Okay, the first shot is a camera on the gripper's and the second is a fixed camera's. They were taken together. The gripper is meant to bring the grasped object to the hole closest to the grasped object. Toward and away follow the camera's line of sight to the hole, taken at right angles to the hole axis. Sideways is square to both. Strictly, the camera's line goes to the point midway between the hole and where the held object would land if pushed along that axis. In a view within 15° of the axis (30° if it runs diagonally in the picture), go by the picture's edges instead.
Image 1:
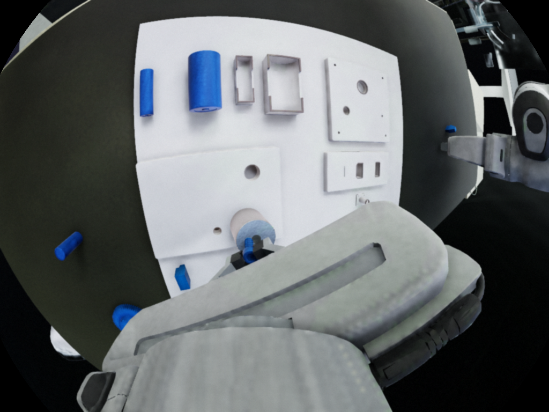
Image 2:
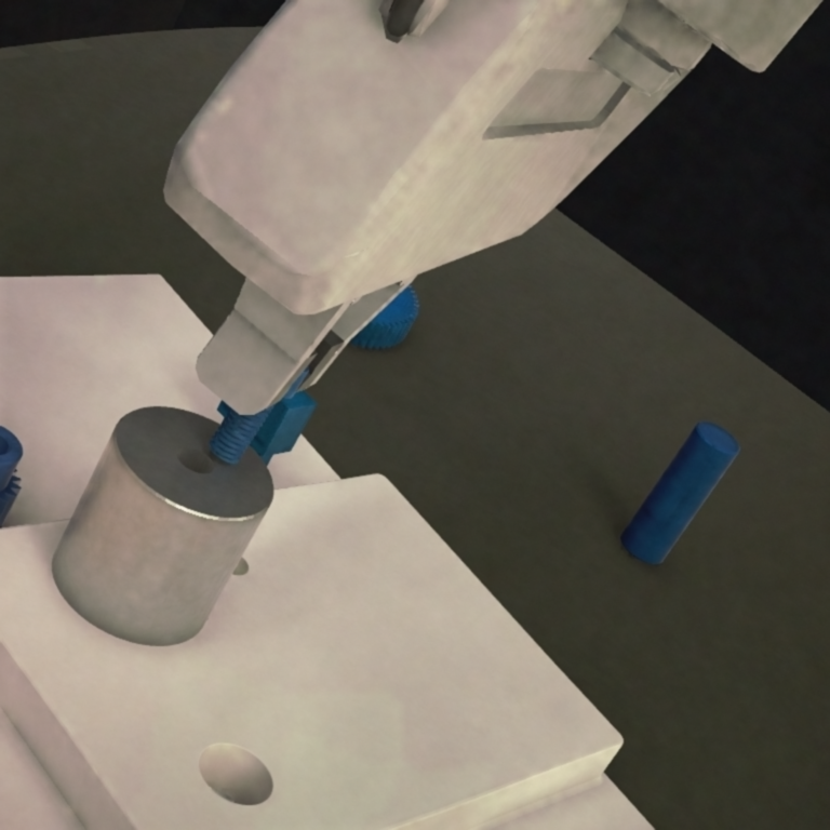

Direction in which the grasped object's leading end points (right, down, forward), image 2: [-0.53, 0.79, 0.31]
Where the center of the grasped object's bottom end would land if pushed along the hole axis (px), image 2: [220, 457]

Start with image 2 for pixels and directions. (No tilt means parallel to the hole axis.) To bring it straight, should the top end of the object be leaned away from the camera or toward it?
Lean it 9 degrees toward the camera.

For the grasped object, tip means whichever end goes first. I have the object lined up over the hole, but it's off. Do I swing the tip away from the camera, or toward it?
Away from the camera.
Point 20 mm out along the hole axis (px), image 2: [231, 391]

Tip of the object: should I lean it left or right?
Right.

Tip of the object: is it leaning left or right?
Left.

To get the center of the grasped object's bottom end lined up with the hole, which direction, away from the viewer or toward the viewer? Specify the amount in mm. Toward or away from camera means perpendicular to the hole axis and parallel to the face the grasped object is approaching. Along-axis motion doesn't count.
6.1 mm toward
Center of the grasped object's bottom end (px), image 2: [222, 453]
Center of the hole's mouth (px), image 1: [256, 239]
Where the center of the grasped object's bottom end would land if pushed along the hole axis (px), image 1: [248, 240]

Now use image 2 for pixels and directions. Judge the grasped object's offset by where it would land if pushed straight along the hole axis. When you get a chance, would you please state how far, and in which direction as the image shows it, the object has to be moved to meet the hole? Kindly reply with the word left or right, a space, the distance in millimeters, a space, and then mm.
left 4.5 mm

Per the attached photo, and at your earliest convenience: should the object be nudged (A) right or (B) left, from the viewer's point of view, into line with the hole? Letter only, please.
B
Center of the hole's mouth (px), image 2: [196, 460]
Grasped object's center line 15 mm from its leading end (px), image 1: [249, 249]
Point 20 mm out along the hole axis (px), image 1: [262, 248]
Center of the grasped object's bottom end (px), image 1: [248, 241]
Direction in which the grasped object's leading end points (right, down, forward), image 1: [-0.17, -0.32, 0.93]
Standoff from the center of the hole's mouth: 1.1 mm
